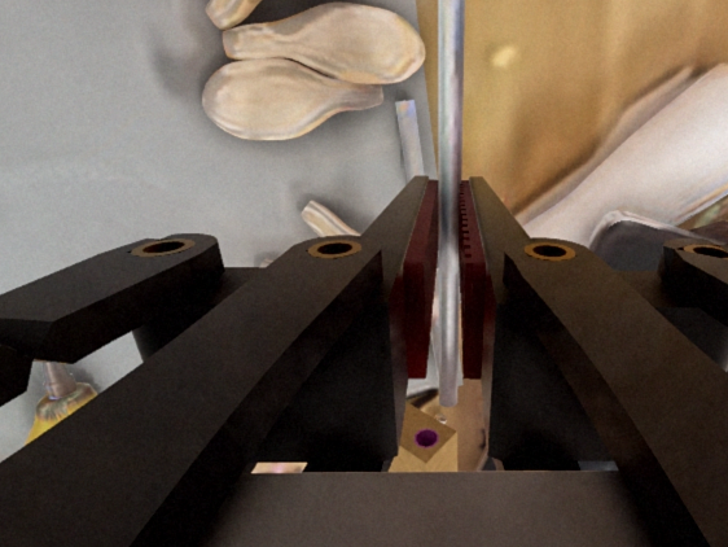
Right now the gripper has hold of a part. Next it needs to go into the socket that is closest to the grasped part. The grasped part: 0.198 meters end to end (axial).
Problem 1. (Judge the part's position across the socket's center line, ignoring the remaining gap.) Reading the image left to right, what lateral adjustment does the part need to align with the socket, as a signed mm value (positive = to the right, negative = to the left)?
-8.3 mm
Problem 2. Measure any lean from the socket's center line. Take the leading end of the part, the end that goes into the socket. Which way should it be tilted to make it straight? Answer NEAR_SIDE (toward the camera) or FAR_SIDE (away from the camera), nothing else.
FAR_SIDE
